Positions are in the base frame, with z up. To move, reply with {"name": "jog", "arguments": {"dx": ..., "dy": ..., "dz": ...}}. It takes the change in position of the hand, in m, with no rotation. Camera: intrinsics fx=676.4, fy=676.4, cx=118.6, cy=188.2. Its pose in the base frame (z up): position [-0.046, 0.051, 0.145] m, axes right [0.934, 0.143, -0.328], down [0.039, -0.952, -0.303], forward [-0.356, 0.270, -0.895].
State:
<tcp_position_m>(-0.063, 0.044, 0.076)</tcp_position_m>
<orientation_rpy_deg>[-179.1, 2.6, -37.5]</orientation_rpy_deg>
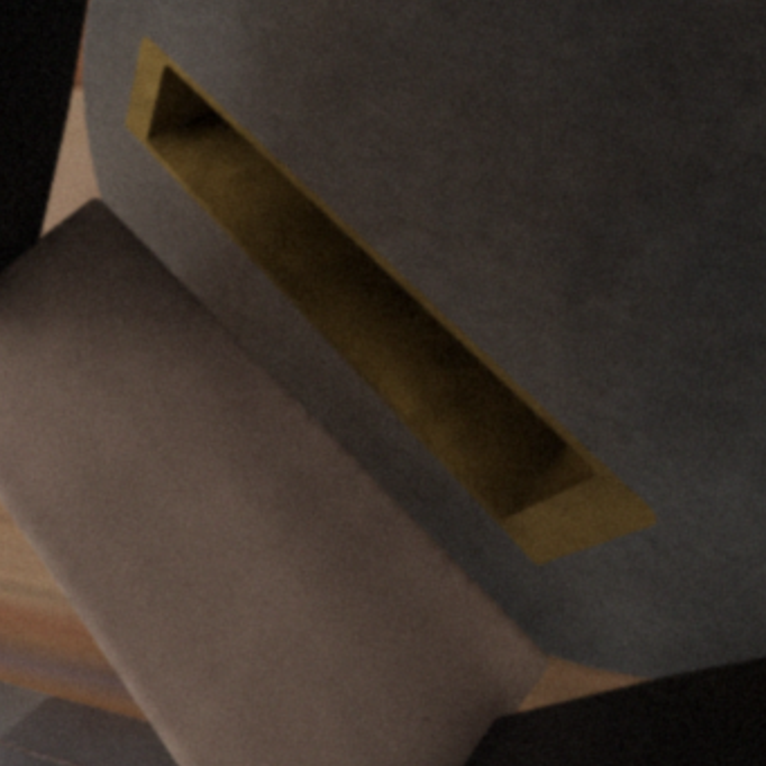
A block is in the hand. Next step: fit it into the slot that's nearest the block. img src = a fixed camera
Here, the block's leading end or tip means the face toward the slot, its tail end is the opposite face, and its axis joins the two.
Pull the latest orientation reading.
[-179.1, 2.6, -37.5]

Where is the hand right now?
(-0.063, 0.044, 0.076)
